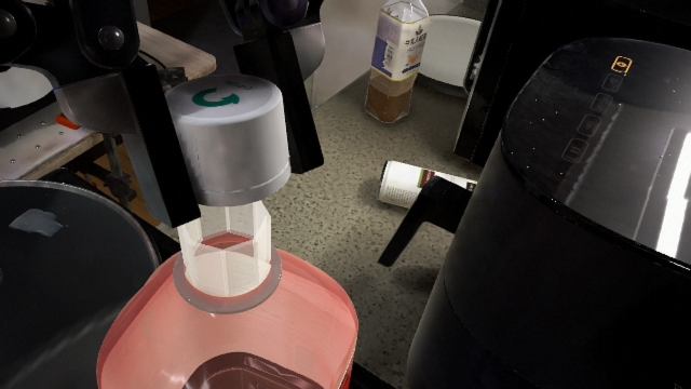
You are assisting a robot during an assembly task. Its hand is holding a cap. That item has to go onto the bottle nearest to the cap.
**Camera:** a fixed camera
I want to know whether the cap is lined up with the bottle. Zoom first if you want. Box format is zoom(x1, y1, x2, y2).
zoom(140, 0, 430, 290)
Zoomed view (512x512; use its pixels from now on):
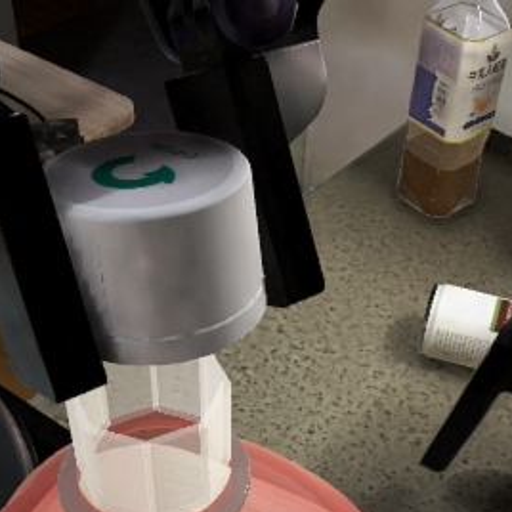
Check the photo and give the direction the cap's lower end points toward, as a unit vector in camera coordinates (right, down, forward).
[0.01, 0.83, 0.56]
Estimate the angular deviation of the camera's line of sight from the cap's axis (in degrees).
59°
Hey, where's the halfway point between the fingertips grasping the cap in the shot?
[175, 341]
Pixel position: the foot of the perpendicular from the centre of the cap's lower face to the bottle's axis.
[142, 322]
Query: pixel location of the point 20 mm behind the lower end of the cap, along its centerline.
[144, 188]
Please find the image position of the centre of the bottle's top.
[147, 384]
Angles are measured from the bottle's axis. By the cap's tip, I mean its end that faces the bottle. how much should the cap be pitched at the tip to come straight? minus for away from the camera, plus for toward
-11°
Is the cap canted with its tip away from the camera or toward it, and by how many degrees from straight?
Tip toward the camera, 11°
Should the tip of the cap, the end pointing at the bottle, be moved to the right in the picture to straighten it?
No
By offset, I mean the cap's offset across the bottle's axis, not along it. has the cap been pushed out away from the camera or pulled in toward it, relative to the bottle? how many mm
pushed out away from the camera, 2.9 mm
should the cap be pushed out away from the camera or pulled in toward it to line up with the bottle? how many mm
pulled in toward the camera, 2.9 mm
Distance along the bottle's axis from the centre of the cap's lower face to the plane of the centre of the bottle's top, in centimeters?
1.38 cm
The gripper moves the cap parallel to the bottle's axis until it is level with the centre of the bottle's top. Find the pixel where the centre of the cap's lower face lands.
[166, 370]
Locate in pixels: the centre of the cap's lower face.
[163, 307]
